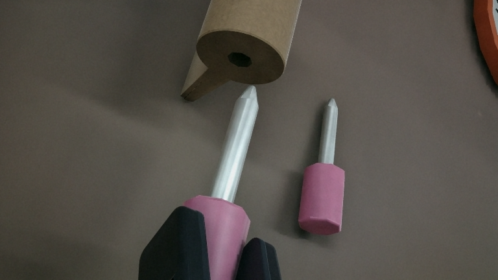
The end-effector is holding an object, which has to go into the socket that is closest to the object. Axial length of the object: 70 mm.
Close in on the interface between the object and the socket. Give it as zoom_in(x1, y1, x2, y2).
zoom_in(200, 0, 340, 140)
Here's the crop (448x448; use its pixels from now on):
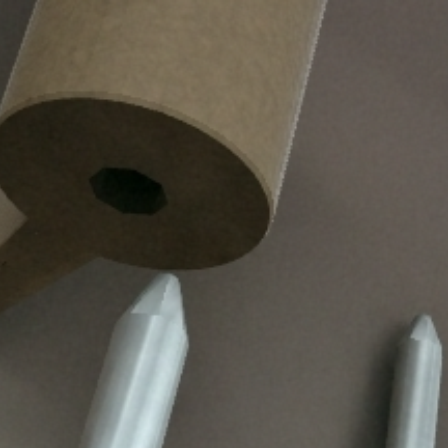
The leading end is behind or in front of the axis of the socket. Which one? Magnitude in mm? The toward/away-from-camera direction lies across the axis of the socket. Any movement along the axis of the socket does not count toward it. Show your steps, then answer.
Leading end at (167, 278), socket at (128, 191)
Gap along the axis ≈ 8.4 mm
Pushed straight in, it lands at (186, 209)
Its miss has a component of 0.7 px away from the viewer
Scale that way ≈ 5.19 px/mm
Offset = 0.7 / 5.19 = 0.1 mm
=> behind, 0.1 mm
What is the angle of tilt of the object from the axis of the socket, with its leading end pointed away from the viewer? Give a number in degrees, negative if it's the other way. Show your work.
If it were straight, the object would be seen about 61° from end-on
It's seen about 56° from end-on
Its tail end leans 61 - 56 = 5° toward the viewer, so its leading end points away from the viewer
=> 5
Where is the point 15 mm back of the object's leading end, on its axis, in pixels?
(132, 402)
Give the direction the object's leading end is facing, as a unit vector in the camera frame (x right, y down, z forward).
[0.23, -0.86, 0.46]
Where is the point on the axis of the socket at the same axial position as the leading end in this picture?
(108, 260)
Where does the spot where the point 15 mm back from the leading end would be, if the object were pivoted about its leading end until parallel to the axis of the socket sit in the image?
(132, 409)
